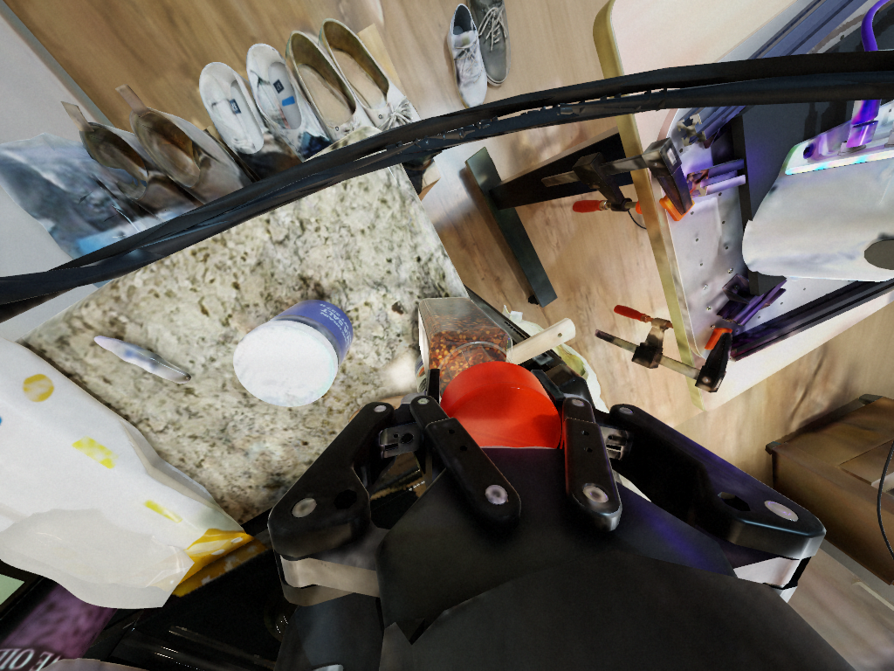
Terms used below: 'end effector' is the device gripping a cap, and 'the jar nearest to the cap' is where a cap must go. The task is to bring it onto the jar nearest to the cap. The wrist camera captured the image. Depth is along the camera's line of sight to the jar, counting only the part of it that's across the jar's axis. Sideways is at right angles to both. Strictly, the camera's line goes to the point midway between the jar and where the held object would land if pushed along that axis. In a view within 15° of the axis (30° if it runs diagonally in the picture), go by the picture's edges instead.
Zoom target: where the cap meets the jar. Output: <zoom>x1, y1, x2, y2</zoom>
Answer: <zoom>390, 280, 580, 470</zoom>
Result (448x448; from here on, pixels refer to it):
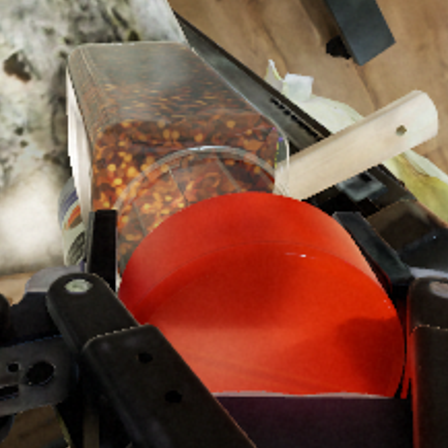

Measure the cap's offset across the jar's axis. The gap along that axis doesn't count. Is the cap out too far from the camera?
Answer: No

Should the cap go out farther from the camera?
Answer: Yes

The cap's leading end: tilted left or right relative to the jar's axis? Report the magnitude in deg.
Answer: right, 9 deg

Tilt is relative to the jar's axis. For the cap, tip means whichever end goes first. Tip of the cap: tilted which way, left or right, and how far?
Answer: 9° to the right
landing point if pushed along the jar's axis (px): [225, 272]
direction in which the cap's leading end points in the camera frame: [0.00, -0.36, 0.93]
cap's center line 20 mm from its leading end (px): [258, 366]
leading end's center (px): [241, 303]

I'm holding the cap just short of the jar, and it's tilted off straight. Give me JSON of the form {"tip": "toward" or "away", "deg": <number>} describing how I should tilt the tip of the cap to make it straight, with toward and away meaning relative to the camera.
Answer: {"tip": "toward", "deg": 5}

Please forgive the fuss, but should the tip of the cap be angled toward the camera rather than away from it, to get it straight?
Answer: Yes
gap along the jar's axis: 12.3 mm
